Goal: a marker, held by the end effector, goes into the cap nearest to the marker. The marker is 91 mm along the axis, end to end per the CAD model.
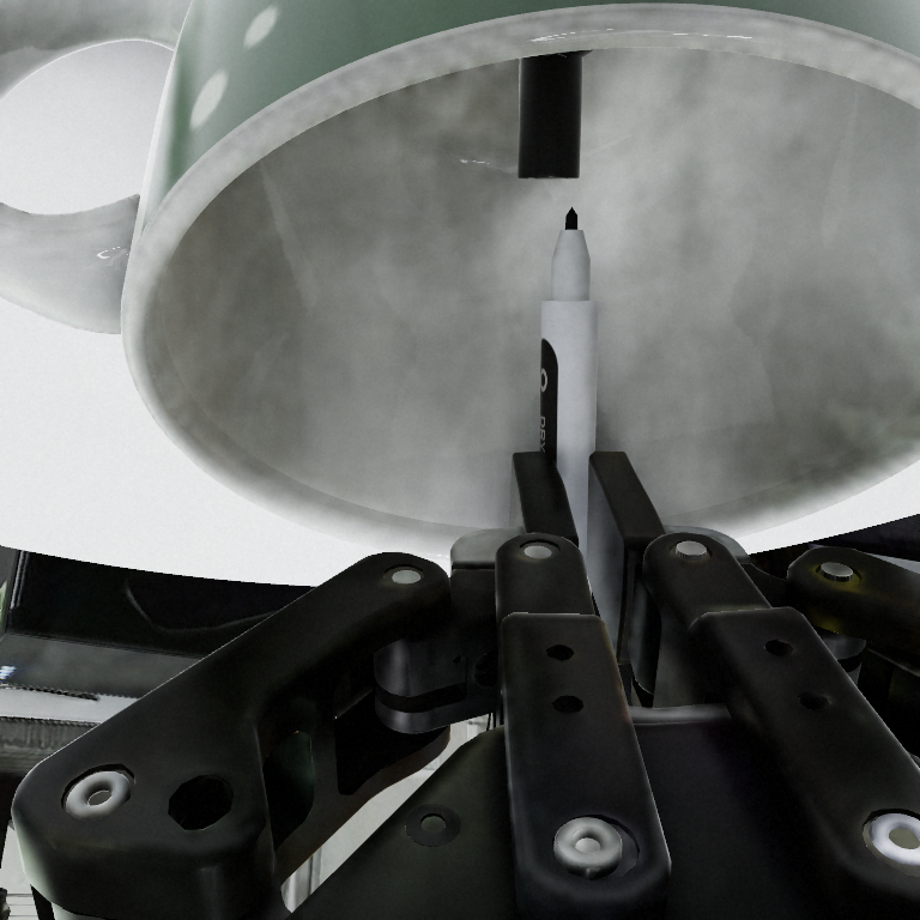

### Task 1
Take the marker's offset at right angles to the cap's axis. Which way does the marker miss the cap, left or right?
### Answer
right
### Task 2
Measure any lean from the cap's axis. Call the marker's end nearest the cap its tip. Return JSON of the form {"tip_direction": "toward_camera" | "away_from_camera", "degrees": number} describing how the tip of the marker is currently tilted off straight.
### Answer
{"tip_direction": "away_from_camera", "degrees": 4.6}
